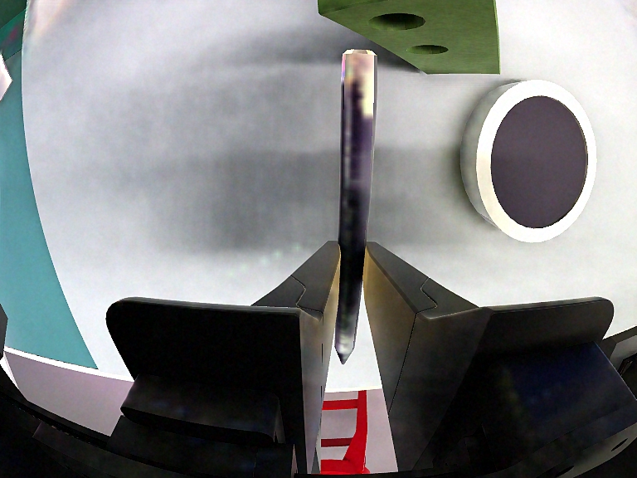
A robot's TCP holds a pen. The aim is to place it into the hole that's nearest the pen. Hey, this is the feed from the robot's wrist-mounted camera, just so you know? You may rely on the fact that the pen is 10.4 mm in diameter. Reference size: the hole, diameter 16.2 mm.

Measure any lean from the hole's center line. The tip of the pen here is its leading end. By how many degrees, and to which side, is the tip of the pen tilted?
6° to the right
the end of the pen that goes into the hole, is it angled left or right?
right
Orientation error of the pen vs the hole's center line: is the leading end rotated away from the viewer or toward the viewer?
toward
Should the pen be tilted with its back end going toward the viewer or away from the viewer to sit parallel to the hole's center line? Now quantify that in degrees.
toward, 7°
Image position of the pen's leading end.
[359, 50]
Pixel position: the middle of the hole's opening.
[396, 22]
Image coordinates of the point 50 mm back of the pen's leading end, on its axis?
[353, 215]
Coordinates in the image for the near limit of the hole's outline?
[397, 12]
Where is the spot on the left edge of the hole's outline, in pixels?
[367, 23]
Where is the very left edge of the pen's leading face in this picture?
[342, 50]
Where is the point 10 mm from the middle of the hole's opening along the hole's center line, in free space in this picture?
[399, 55]
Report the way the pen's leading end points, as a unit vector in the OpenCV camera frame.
[0.00, -0.88, -0.47]
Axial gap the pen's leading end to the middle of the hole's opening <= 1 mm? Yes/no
no
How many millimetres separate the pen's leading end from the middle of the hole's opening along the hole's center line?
8.4 mm
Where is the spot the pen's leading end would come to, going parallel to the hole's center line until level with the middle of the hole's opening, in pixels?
[357, 23]
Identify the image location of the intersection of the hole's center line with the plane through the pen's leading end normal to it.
[399, 49]
